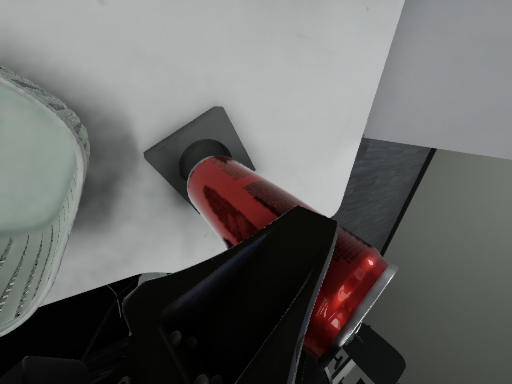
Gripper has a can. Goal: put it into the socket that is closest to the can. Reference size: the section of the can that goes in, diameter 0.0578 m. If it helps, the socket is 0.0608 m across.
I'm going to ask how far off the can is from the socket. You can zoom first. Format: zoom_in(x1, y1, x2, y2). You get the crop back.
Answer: zoom_in(60, 30, 360, 330)
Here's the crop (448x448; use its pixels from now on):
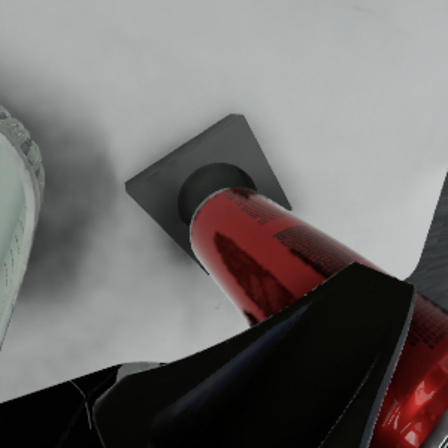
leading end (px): (229, 225)
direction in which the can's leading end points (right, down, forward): [-0.60, -0.45, 0.66]
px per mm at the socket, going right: 1.3
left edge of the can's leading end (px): (189, 235)
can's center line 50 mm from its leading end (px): (270, 262)

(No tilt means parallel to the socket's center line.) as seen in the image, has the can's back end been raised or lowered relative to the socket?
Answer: it's been lowered.

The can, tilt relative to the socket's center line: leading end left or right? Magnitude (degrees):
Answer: left, 6°
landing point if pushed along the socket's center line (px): (216, 212)

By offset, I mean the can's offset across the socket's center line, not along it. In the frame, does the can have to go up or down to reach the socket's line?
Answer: It has to go up in the frame.

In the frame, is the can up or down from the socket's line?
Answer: It's down from the line in the frame.
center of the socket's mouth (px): (221, 204)
